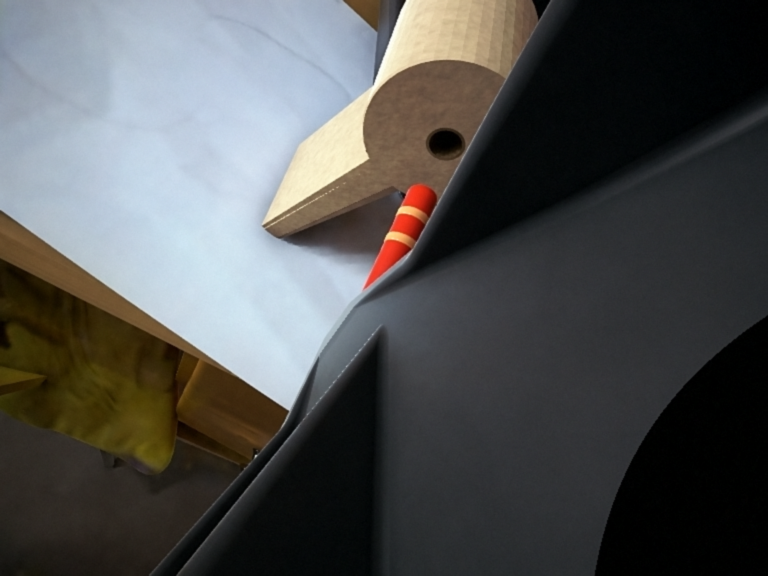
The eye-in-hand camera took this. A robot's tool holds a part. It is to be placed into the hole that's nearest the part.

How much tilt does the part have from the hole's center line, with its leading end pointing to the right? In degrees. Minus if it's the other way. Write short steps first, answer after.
Leading end at x=424, y=191
10 mm back along its center line: x=408, y=227
If it were straight, that would be at x=417, y=224
The difference has a component of 8.5 px to the left
At about 4.52 px/mm, that's 8.5 / 4.52 = 1.9 mm
Its back end leans asin(1.9 / 10) = 11° that way, so its leading end points to the right
Answer: +11

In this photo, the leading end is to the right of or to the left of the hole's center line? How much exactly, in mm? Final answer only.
left, 2.8 mm

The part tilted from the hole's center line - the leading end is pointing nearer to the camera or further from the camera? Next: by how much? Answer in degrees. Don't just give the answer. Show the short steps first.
Leading end at x=424, y=191
10 mm back along its center line: x=408, y=227
If it were straight, that would be at x=417, y=224
The difference has a component of 6.1 px further from the camera
At about 2.94 px/mm, that's 6.1 / 2.94 = 2.1 mm
Its back end leans asin(2.1 / 10) = 12° that way, so its leading end points nearer to the camera
Answer: nearer, 12°

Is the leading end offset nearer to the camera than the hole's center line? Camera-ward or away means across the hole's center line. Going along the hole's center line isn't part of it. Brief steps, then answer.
Leading end at x=424, y=191, hole at x=445, y=144
Gap along the axis ≈ 22.9 mm
Pushed straight in, it lands at x=438, y=128
Its miss has a component of 14.7 px nearer to the camera
Scale that way ≈ 3.2 px/mm
Offset = 14.7 / 3.2 = 4.6 mm
Answer: yes
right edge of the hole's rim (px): x=462, y=147
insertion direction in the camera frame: [0.20, -0.84, 0.51]
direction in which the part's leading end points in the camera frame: [0.39, -0.87, 0.30]
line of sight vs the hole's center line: 39°
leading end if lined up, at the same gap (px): x=433, y=207
